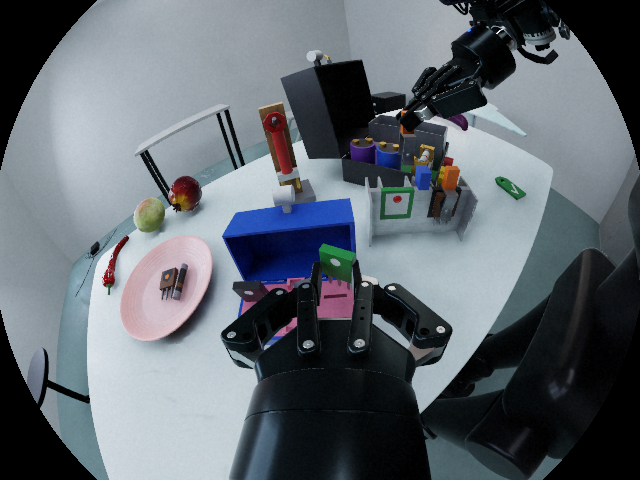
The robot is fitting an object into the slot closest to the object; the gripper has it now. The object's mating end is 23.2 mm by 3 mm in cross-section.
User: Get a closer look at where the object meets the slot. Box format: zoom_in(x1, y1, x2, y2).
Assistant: zoom_in(290, 220, 390, 320)
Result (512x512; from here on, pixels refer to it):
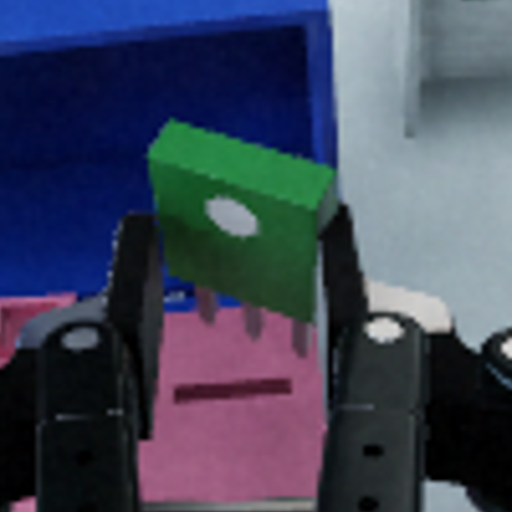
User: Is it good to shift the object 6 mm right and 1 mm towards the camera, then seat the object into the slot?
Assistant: Not yet. That move goes the wrong way. Turn the object 27° counterclockwise, as seen from its upper end. Move the object 6 mm left and 1 mm towards the camera. Then guide it straight in.
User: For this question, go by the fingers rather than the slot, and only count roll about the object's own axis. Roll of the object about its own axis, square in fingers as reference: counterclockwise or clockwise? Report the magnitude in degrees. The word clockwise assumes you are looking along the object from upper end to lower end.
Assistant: 26° clockwise
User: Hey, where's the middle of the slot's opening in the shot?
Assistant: (231, 390)
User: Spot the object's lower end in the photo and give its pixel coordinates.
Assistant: (255, 340)
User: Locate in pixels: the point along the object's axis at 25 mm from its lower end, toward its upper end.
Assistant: (249, 267)
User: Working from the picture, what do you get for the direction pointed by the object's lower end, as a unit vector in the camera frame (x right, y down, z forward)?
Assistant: [0.11, 0.69, 0.71]
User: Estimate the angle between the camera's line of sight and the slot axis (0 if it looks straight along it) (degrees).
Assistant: 29
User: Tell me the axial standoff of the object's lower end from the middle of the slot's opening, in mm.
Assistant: 16
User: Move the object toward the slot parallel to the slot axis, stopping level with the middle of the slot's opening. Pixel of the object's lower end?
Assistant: (260, 380)
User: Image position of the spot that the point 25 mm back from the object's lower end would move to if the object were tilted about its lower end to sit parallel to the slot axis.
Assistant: (245, 269)
